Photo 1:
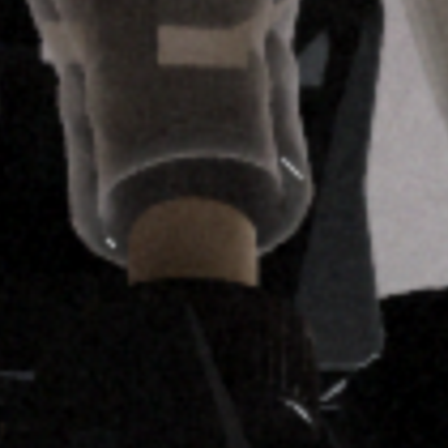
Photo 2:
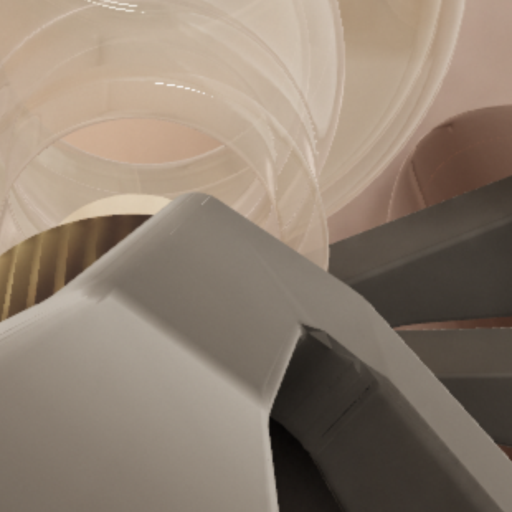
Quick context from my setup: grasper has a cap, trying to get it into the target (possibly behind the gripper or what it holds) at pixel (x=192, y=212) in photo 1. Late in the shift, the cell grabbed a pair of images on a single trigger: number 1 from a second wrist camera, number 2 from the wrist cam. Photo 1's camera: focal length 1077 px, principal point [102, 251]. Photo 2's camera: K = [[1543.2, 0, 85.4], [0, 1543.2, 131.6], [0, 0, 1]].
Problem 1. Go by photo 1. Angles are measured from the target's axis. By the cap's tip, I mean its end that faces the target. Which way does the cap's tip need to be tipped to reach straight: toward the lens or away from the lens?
Toward the lens, by 2°.
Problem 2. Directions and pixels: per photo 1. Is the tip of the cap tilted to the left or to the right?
The tip is tilted to the right.
